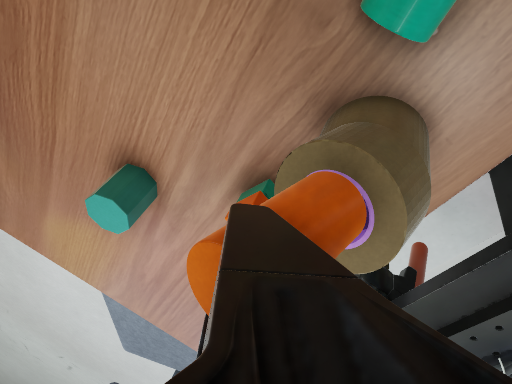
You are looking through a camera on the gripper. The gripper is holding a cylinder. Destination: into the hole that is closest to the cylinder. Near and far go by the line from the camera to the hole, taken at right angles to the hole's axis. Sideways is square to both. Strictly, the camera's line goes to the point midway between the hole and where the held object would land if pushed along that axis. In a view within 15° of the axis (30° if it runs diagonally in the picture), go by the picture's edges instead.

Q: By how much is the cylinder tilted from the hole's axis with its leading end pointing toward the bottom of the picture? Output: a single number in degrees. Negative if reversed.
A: +1

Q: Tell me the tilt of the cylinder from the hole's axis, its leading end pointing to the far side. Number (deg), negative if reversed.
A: 0

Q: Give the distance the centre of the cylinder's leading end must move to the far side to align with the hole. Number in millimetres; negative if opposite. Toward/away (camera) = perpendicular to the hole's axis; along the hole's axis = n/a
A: +14.6

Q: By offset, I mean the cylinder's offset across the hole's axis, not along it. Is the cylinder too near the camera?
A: Yes
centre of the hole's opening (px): (332, 210)
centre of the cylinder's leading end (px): (330, 207)
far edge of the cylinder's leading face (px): (308, 225)
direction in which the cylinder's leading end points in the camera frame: [0.62, -0.34, 0.71]
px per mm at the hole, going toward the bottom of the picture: 2.3
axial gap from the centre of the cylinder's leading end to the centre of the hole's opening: 18.9 mm
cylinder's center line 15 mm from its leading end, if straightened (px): (310, 223)
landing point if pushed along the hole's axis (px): (352, 189)
